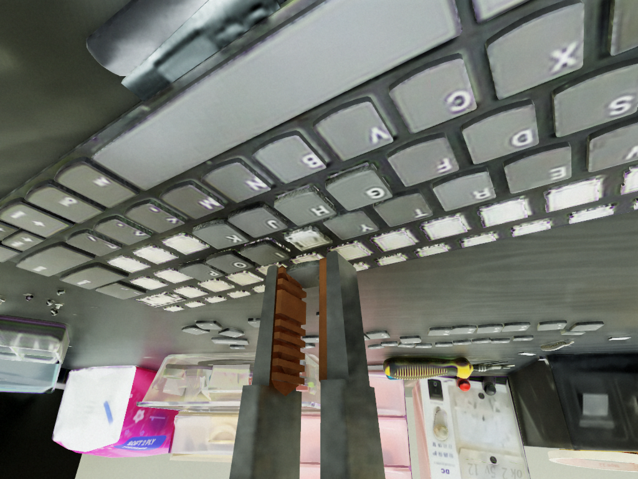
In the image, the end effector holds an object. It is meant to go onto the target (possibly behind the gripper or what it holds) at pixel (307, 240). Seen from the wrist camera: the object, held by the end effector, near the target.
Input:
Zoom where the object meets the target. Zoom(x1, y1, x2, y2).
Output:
zoom(260, 200, 370, 310)
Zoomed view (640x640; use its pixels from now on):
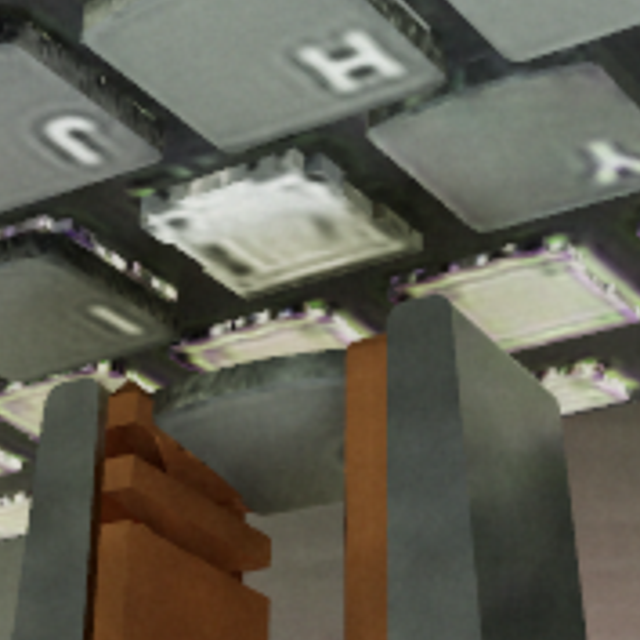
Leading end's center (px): (307, 418)
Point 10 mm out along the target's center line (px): (270, 377)
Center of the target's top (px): (276, 234)
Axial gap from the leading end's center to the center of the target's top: 12.8 mm
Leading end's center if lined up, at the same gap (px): (268, 419)
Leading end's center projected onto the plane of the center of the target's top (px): (313, 233)
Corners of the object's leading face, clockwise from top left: (134, 386), (363, 336), (473, 449), (259, 489)
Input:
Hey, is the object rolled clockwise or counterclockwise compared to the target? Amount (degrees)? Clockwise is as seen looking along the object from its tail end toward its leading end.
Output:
5° clockwise
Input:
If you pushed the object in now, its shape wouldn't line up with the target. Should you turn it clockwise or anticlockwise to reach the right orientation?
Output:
Turn it anticlockwise.
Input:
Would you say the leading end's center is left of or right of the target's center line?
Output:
Right
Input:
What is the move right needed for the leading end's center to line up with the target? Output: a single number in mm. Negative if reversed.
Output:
-2.4
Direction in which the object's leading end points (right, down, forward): [0.04, -0.84, 0.54]
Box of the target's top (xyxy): [126, 160, 422, 300]
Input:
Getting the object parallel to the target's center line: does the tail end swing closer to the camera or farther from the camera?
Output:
Farther
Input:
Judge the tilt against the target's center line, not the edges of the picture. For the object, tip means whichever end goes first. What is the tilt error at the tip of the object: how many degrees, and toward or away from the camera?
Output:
4° away from the camera
